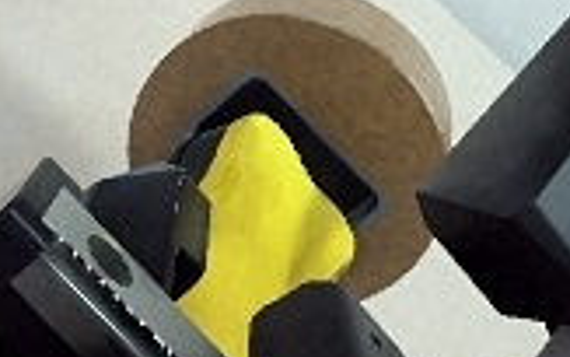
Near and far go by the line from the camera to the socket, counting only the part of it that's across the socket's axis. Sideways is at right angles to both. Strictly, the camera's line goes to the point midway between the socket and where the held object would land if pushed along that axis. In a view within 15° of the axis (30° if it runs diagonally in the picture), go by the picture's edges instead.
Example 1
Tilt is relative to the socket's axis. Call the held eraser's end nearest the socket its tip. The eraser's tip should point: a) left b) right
a
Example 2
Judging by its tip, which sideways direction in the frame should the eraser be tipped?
Left
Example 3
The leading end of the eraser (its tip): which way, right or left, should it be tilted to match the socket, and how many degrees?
Left, 7°
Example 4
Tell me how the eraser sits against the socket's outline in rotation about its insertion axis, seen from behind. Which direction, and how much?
Clockwise, 13 degrees
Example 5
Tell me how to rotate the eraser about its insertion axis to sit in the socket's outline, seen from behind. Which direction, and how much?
Counterclockwise, 13 degrees
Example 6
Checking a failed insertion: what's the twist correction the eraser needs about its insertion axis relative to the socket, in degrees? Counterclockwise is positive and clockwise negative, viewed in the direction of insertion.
13°
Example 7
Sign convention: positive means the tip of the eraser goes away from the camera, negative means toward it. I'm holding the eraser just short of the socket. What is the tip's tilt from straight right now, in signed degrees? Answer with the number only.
-18
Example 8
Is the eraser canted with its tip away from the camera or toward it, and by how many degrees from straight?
Tip toward the camera, 18°
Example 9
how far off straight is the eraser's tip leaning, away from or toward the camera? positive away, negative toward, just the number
-18°
